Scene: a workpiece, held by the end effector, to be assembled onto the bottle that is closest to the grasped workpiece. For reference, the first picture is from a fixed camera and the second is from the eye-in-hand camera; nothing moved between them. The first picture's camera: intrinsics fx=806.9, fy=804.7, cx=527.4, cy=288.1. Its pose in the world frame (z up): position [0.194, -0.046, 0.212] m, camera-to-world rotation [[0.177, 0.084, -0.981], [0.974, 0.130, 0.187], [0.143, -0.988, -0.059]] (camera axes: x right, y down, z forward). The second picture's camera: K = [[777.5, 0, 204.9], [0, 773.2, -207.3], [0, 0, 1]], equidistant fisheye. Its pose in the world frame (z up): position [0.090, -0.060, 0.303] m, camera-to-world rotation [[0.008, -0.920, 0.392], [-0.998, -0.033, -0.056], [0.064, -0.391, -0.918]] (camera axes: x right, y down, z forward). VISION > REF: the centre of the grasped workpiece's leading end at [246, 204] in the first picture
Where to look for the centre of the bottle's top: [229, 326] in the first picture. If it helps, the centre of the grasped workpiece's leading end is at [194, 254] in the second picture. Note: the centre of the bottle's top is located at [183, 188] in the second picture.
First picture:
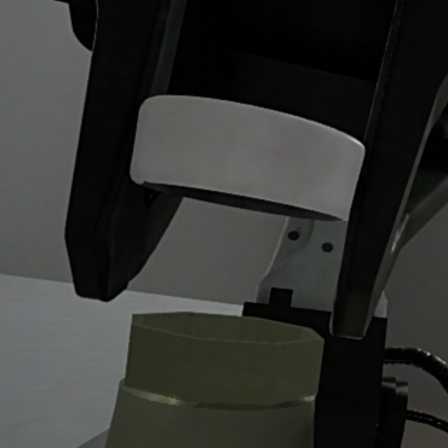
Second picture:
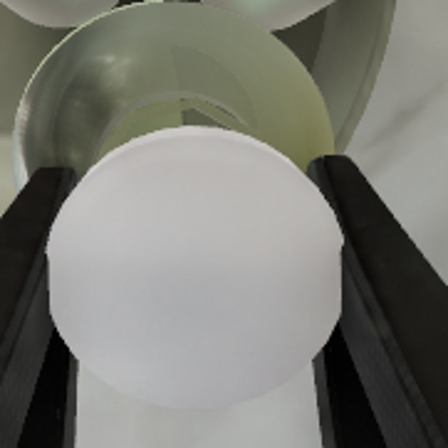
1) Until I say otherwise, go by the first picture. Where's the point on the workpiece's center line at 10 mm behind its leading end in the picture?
[257, 136]
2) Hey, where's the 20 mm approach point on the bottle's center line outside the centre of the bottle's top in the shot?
[247, 182]
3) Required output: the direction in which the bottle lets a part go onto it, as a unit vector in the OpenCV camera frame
[-0.14, 0.99, 0.06]
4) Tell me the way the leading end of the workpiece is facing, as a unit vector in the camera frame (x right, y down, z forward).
[-0.16, 0.99, -0.02]
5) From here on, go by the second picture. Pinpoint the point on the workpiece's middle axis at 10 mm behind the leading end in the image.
[196, 278]
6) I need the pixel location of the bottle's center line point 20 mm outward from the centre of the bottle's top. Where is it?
[190, 207]
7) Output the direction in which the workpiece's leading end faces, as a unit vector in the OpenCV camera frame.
[-0.03, 0.32, 0.95]
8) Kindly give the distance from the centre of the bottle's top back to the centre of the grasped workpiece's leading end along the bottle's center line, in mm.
17.0
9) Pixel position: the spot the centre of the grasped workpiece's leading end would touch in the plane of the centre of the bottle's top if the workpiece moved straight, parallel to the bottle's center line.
[188, 231]
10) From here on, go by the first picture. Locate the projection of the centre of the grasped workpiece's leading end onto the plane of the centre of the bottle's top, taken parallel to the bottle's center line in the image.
[231, 320]
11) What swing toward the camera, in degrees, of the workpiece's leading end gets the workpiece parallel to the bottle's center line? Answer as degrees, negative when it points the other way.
-4
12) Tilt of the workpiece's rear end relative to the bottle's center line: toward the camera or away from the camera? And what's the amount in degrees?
4 degrees away
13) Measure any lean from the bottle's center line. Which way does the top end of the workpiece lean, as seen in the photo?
Right
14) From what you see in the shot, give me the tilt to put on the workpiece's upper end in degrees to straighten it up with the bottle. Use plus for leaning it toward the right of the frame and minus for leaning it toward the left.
-2°
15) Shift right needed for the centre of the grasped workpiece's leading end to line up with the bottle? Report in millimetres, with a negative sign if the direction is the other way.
-0.3
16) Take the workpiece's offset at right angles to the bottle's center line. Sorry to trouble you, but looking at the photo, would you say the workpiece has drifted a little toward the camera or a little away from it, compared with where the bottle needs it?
away
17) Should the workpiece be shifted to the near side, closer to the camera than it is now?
Yes
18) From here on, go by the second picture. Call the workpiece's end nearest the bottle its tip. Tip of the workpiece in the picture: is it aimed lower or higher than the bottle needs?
higher
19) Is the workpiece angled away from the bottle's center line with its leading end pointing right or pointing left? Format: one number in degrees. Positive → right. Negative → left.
+2
